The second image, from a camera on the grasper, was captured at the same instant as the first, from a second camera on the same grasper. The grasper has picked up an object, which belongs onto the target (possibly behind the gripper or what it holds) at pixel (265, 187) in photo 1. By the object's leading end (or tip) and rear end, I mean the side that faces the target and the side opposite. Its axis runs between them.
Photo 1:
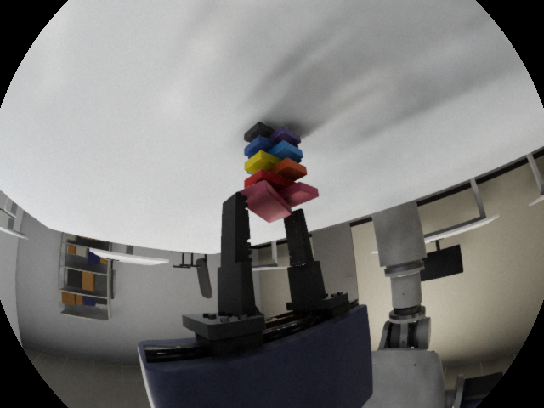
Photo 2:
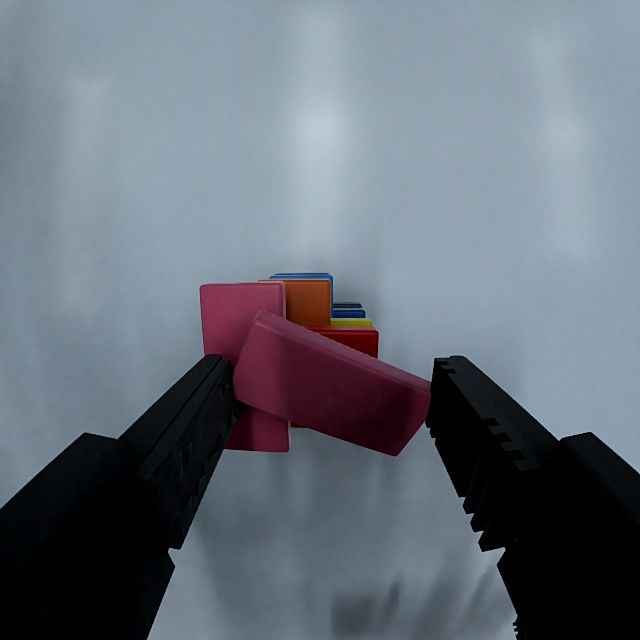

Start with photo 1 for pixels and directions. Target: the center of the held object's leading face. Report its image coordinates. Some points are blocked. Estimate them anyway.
(266, 200)
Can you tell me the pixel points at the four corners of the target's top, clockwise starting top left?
(243, 189), (261, 177), (288, 186), (268, 196)
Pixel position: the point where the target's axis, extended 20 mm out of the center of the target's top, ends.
(267, 216)
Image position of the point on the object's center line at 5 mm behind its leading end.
(267, 206)
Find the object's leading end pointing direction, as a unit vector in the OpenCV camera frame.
[-0.18, -0.86, 0.47]
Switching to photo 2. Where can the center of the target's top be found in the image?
(332, 368)
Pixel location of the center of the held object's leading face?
(334, 383)
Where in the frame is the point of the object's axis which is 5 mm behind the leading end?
(334, 395)
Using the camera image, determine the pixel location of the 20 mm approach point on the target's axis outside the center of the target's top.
(334, 402)
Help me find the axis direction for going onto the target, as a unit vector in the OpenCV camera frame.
[0.02, -0.18, 0.98]
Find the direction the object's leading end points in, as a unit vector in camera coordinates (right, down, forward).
[0.02, -0.37, 0.93]
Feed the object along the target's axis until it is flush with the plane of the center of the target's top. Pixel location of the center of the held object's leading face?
(333, 369)
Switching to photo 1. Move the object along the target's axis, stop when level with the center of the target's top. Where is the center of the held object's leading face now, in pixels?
(265, 187)
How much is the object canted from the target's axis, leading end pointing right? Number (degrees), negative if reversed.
-7
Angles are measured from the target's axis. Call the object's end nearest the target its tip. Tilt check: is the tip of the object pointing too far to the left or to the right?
left
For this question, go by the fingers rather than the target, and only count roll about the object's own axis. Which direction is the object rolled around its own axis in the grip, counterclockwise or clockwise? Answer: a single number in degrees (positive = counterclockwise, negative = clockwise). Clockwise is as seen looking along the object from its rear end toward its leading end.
-25
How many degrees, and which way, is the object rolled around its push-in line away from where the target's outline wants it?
24° clockwise.
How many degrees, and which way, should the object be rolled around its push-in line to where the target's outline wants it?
24° counterclockwise.
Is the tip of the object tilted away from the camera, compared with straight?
Yes
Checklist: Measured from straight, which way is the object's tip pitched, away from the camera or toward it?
The tip is pitched 8° away from the camera.
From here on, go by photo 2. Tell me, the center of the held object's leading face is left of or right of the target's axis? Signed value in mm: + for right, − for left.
0
